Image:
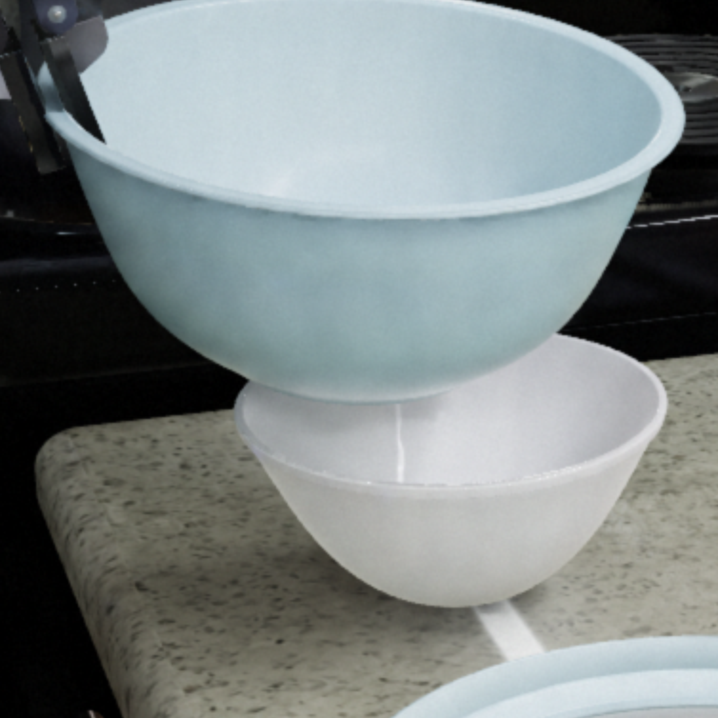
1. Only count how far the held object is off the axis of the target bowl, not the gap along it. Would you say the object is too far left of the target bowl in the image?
Yes

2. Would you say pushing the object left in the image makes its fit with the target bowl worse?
Yes

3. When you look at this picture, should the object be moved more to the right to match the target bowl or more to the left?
right

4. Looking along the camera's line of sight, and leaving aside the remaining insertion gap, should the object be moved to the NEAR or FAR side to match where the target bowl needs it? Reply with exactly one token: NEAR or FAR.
NEAR

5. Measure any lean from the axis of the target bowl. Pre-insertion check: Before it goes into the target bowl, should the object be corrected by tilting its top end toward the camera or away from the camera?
Its top end should be tilted 5.1° away from the camera.

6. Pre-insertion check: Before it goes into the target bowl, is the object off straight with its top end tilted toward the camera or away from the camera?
Its top end is tilted 5.1° toward the camera.

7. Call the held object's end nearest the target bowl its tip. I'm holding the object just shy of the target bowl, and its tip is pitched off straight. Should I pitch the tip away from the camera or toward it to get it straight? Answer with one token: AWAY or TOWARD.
TOWARD

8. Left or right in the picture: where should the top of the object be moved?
Left

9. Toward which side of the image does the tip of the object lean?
Left
